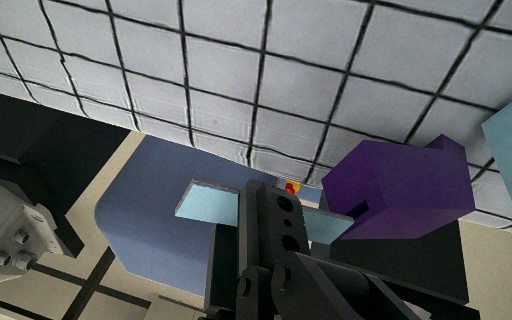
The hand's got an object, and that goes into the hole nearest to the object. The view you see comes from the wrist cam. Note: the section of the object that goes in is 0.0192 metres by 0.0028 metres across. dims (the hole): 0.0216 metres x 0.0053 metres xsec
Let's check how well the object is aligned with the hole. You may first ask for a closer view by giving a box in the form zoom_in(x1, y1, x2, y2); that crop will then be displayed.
zoom_in(180, 70, 430, 320)
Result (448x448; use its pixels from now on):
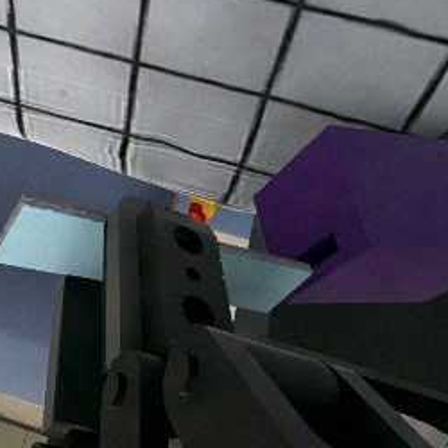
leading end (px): [287, 289]
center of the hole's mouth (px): [311, 258]
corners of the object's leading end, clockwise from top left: [263, 304], [309, 263], [313, 272], [267, 313]
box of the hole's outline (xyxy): [286, 231, 339, 282]
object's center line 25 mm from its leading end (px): [209, 272]
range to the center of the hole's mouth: 16.8 cm
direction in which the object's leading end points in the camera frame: [0.87, 0.26, 0.43]
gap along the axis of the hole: 9 mm
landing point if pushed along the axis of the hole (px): [315, 289]
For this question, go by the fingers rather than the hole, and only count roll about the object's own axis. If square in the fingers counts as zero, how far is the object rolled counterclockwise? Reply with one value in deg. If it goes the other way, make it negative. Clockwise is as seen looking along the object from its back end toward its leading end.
0
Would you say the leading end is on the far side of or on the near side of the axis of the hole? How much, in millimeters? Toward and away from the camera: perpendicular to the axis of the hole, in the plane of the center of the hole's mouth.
1 mm to the near side
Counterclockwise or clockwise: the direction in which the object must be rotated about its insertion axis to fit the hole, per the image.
clockwise
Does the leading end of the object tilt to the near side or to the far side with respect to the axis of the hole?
far side
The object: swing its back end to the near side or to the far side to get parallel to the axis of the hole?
far side
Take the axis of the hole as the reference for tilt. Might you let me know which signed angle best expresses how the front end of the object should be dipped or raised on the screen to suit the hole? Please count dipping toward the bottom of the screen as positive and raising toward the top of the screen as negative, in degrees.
-10°
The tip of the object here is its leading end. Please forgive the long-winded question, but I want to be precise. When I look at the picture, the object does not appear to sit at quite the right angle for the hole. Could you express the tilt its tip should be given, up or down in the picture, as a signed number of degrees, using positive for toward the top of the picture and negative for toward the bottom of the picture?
+10°
